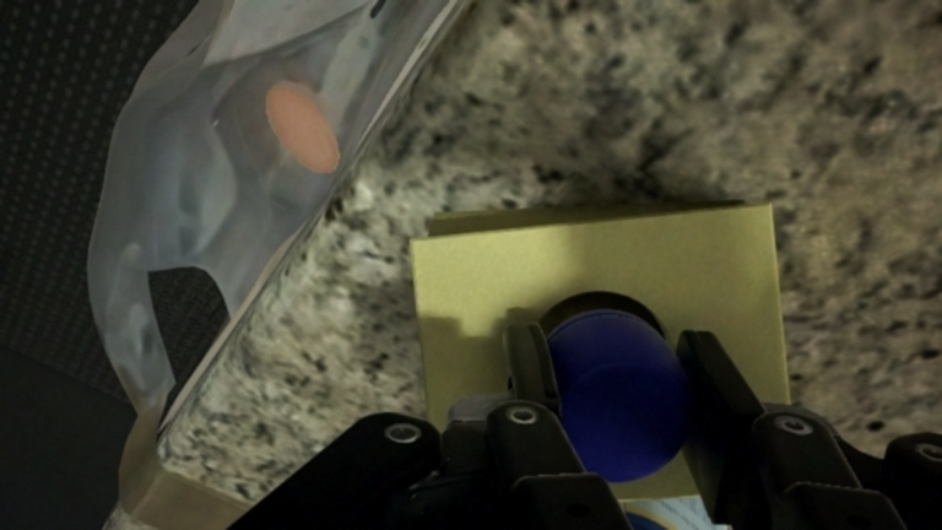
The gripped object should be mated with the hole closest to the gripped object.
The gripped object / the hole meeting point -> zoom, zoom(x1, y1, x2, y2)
zoom(420, 200, 740, 520)
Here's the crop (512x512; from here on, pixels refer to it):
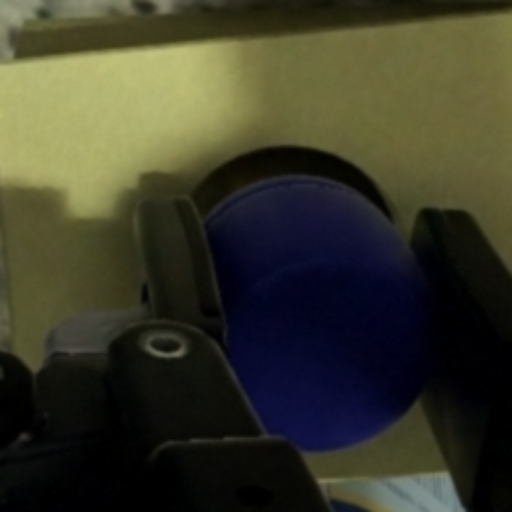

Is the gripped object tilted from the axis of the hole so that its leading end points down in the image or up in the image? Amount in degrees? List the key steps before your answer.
Leading end at (288, 271)
20 mm back along its center line: (317, 343)
If it were straight, that would be at (296, 296)
The difference has a component of 48.4 px down in the image
At about 8.18 px/mm, that's 48.4 / 8.18 = 5.9 mm
Its tail end leans asin(5.9 / 20) = 17° that way, so its leading end points up in the image
So: 17° up

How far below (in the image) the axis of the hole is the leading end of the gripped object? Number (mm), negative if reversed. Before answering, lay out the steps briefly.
Leading end at (288, 271), hole at (287, 267)
Gap along the axis ≈ 5.0 mm
Pushed straight in, it lands at (286, 266)
Its miss has a component of 1.2 px up in the image
Scale that way ≈ 7.06 px/mm
Offset = 1.2 / 7.06 = 0.2 mm
So: -0.2

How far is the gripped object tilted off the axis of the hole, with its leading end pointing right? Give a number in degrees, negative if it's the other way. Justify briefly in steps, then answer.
Leading end at (288, 271)
20 mm back along its center line: (317, 343)
If it were straight, that would be at (296, 296)
The difference has a component of 21.1 px right
At about 8.32 px/mm, that's 21.1 / 8.32 = 2.5 mm
Its tail end leans asin(2.5 / 20) = 7° that way, so its leading end points left
So: -7

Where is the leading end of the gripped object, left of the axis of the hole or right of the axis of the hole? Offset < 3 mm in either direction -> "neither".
neither

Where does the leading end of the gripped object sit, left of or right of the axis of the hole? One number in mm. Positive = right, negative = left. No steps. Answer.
-0.2

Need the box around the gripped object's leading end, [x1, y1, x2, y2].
[180, 171, 396, 367]

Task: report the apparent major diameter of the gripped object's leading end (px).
217

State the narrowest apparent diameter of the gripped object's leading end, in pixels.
193

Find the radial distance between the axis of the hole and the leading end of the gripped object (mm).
0.2
